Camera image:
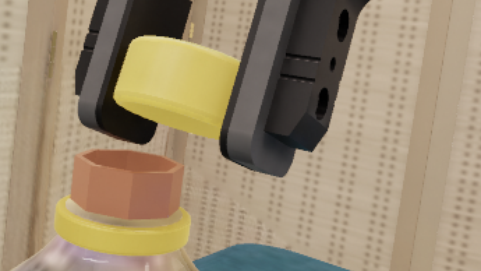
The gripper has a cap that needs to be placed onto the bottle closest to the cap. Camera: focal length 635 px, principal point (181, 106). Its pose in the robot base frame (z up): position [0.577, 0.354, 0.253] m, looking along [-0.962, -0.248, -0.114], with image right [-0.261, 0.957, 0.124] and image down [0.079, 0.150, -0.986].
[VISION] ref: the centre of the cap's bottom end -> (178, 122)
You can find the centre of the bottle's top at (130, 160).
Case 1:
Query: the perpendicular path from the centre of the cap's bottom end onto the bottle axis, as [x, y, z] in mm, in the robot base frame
[-3.9, -10.9, 0.0]
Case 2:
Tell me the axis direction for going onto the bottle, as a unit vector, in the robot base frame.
[0.00, 0.00, -1.00]
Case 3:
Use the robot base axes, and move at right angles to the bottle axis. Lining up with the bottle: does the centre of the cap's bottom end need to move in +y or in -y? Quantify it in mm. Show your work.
Move right ≈ -9.3 mm, along [-0.28, 0.96, 0.00]
Move away from the camera ≈ 6.8 mm, along [-0.96, -0.28, 0.00]
y: -9.3 × 0.96 + 6.8 × -0.28 = -10.8 mm
So: 10.8 mm -y
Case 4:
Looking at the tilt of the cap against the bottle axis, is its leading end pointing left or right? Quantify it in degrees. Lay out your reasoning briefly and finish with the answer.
Leading end at (178, 122)
10 mm back along its center line: (192, 77)
If it were straight, that would be at (184, 74)
The difference has a component of 8.9 px right
At about 4.8 px/mm, that's 8.9 / 4.8 = 1.9 mm
Its rear end leans asin(1.9 / 10) = 11° that way, so its leading end points left
So: 11° left
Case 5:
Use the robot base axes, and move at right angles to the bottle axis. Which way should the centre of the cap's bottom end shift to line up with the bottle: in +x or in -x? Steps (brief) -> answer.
Move right ≈ -9.3 mm, along [-0.28, 0.96, 0.00]
Move away from the camera ≈ 6.8 mm, along [-0.96, -0.28, 0.00]
x: -9.3 × -0.28 + 6.8 × -0.96 = -3.9 mm
So: -x
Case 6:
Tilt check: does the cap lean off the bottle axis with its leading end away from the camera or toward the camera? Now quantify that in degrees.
15° toward
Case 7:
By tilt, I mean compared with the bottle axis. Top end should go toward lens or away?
toward
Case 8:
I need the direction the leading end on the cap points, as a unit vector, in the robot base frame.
[0.29, -0.11, -0.95]
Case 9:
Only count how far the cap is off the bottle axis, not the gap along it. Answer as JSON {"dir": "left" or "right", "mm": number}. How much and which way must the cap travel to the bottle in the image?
{"dir": "left", "mm": 9.3}
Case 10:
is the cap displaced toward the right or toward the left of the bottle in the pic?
toward the right
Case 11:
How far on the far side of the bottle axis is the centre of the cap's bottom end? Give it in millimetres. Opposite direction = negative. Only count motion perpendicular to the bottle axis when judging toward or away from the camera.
-6.8
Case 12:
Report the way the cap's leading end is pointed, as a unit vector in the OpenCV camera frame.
[-0.30, 0.94, -0.15]
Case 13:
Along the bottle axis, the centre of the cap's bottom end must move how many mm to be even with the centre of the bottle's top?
10.6 mm
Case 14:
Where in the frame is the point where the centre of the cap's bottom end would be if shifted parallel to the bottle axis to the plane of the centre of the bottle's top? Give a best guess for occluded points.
(172, 172)
